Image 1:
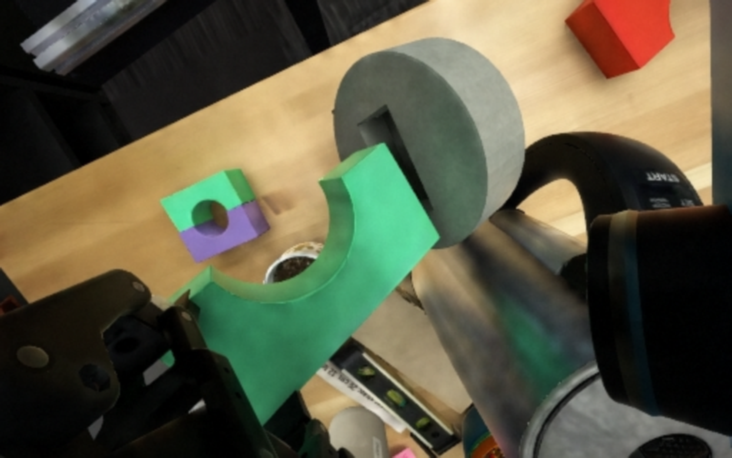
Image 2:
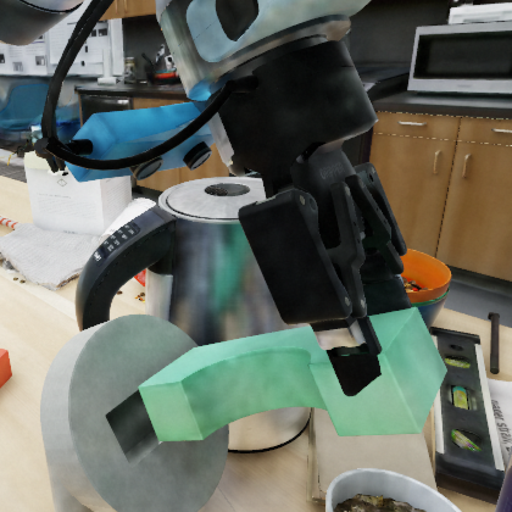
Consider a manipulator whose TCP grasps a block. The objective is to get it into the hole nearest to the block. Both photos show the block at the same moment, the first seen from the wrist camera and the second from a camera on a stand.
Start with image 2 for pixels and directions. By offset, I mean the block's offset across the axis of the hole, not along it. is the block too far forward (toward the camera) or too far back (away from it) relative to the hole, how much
too far back, 13.7 mm
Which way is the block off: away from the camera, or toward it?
away
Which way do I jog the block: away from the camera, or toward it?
toward
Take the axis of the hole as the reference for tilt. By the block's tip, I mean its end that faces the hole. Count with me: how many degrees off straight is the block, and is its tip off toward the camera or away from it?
11.2 degrees, toward the camera.
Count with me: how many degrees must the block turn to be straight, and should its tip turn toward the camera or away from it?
11.2 degrees, away from the camera.
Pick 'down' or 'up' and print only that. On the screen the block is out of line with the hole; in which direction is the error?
up
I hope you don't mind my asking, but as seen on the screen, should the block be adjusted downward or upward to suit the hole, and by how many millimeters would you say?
Downward, 11.9 mm
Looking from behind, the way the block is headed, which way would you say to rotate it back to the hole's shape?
Counterclockwise.
